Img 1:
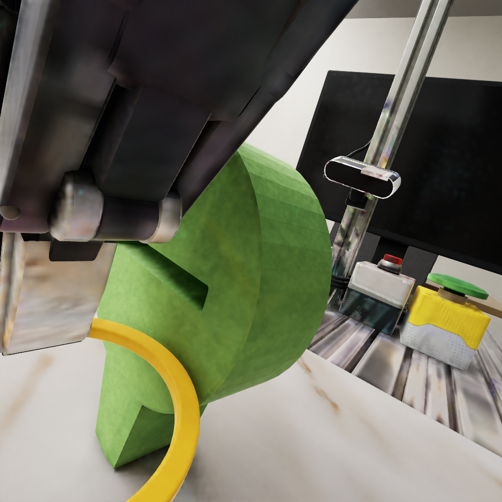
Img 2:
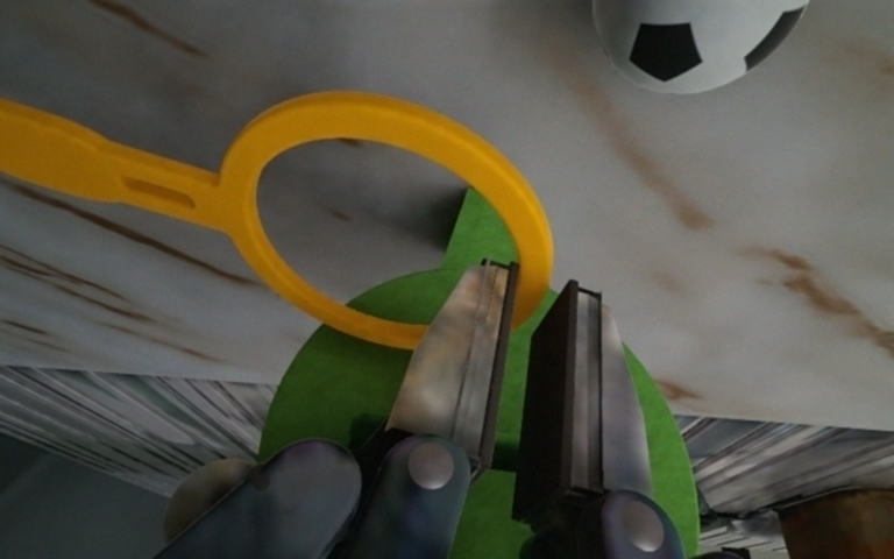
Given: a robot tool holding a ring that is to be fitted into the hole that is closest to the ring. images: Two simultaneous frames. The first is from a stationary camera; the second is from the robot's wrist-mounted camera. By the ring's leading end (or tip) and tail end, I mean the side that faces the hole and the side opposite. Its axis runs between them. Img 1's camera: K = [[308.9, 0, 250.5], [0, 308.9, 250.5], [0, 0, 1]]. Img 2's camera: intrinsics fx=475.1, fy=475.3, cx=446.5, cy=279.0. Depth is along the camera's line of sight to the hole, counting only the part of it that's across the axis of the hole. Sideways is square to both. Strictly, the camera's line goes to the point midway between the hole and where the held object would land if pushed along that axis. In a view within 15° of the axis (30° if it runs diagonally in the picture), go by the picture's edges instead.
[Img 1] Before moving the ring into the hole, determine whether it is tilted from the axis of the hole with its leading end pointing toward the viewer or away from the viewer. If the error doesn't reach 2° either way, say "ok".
ok
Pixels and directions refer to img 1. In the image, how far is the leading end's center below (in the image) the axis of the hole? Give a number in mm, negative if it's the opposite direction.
34.4
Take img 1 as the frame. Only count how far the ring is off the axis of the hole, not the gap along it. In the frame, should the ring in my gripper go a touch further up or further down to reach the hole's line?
up
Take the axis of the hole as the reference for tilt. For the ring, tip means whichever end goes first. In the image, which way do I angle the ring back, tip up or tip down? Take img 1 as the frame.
Tip down
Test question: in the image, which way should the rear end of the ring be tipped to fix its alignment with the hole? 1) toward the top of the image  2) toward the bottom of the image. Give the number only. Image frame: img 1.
1
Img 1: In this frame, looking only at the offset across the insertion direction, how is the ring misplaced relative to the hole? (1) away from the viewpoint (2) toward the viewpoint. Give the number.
2
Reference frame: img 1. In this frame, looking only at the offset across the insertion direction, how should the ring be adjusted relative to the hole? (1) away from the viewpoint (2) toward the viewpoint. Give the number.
1
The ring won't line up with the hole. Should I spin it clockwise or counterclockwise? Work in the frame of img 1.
Spin it 8.3° counterclockwise.
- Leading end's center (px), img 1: (181, 369)
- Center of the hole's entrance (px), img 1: (151, 260)
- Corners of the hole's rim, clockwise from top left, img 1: (117, 223), (209, 286), (201, 313), (113, 242)
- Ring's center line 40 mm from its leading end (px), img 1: (8, 422)
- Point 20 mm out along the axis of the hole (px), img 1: (90, 256)
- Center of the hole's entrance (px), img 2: (493, 450)
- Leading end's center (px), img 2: (371, 335)
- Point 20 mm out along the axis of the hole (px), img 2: (523, 422)
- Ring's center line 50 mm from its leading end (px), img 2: (396, 173)
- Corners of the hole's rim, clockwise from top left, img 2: (353, 411), (623, 450), (628, 487), (345, 450)
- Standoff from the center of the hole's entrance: 0.5 mm
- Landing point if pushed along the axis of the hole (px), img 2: (371, 336)
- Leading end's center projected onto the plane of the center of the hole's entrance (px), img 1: (182, 369)
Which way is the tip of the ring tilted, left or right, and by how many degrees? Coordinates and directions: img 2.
Right, 1.5 degrees
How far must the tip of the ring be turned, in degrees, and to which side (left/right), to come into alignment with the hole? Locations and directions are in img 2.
1.5 degrees, left
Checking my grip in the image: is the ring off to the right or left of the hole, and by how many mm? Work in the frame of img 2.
Left, 36.2 mm
